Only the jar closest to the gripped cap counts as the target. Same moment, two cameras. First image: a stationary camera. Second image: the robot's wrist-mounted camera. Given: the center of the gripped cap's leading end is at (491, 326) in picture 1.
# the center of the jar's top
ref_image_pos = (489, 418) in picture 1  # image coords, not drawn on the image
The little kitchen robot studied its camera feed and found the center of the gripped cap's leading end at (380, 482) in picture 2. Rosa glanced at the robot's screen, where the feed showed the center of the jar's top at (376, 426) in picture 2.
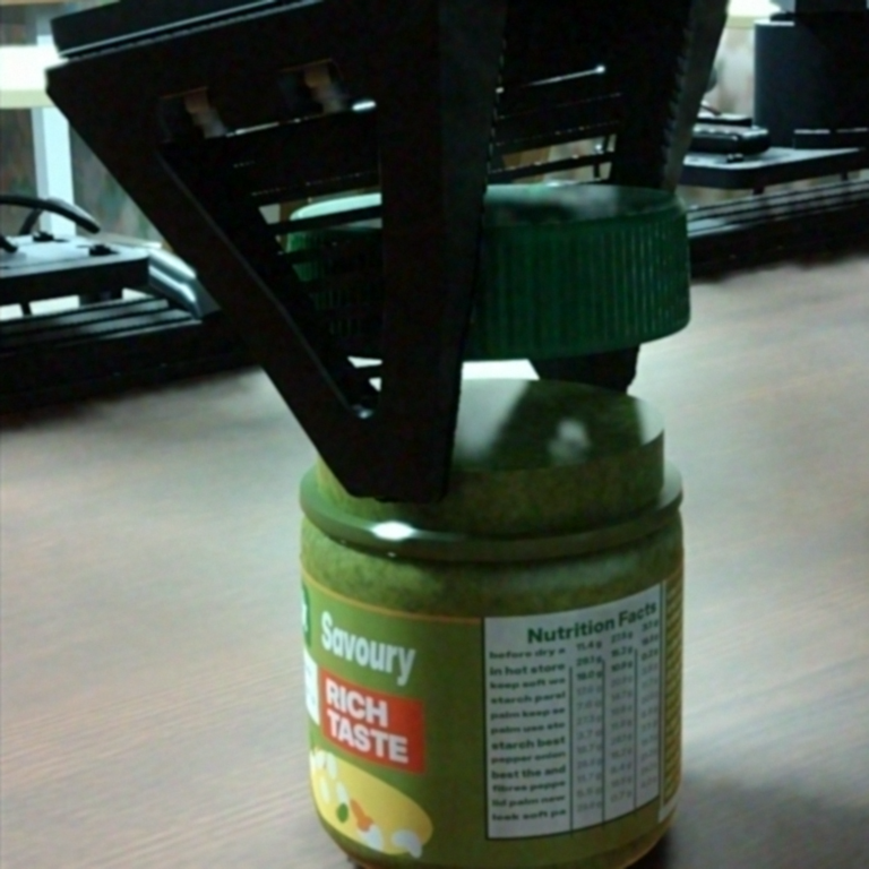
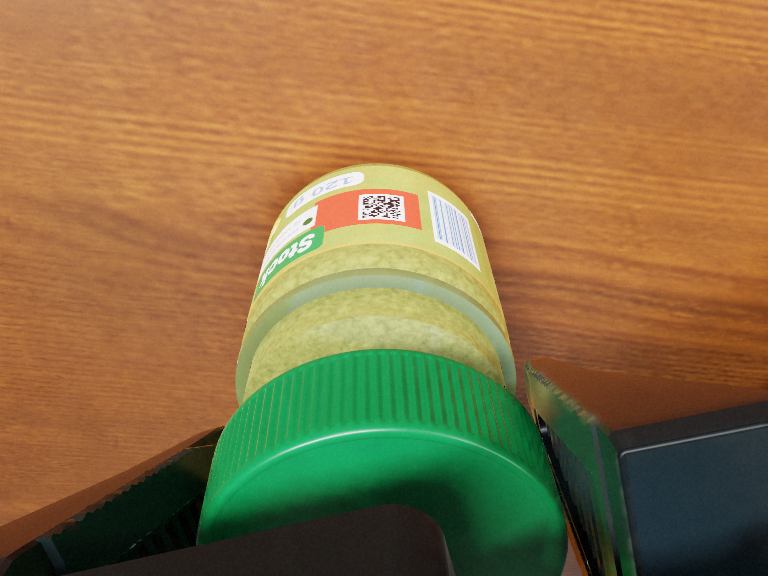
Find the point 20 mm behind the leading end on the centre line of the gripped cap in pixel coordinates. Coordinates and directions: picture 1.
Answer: (486, 205)
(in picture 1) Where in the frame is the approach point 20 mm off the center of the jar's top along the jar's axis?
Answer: (488, 302)
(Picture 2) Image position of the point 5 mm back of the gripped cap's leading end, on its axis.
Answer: (381, 502)
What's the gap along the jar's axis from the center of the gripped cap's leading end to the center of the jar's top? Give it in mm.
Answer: 16 mm
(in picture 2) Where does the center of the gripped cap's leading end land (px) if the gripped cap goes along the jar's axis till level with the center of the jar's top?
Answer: (379, 426)
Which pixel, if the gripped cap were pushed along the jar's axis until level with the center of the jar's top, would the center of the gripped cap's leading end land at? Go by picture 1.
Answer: (492, 418)
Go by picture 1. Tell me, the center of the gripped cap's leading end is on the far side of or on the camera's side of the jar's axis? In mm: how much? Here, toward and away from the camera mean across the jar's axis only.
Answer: 0 mm
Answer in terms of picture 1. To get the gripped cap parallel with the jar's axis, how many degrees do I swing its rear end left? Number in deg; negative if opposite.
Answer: -1
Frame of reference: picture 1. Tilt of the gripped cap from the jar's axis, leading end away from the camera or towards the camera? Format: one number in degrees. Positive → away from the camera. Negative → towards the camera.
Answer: -2
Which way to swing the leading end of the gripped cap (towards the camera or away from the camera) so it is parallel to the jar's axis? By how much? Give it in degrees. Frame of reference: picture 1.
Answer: away, 2°
